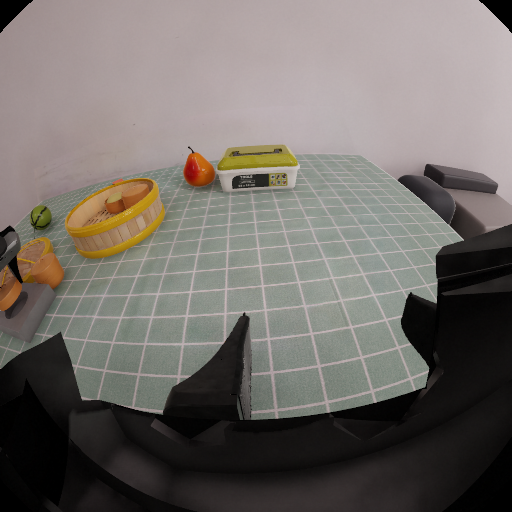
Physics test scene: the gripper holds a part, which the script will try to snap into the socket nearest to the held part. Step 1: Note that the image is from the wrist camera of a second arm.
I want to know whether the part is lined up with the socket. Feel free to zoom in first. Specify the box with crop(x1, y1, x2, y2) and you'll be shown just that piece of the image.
crop(0, 250, 100, 350)
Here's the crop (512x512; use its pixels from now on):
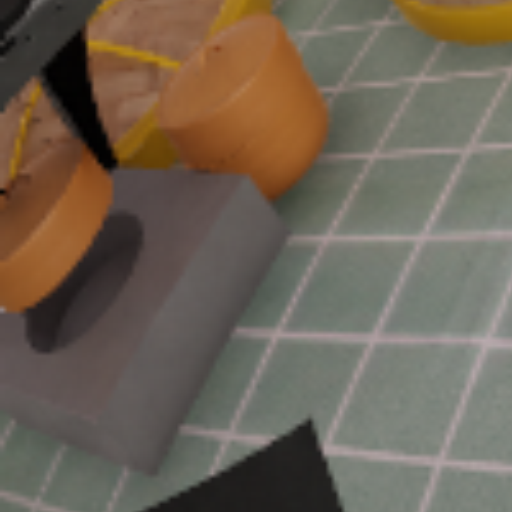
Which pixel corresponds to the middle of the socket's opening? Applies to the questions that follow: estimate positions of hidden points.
(82, 279)
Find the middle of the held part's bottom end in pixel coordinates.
(54, 241)
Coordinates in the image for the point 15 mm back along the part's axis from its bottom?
(27, 208)
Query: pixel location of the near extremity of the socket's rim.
(107, 309)
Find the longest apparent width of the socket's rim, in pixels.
168
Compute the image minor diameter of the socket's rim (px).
72
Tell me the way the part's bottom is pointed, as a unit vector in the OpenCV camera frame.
[0.11, 0.76, 0.64]
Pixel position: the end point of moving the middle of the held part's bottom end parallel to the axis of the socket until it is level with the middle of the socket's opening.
(87, 280)
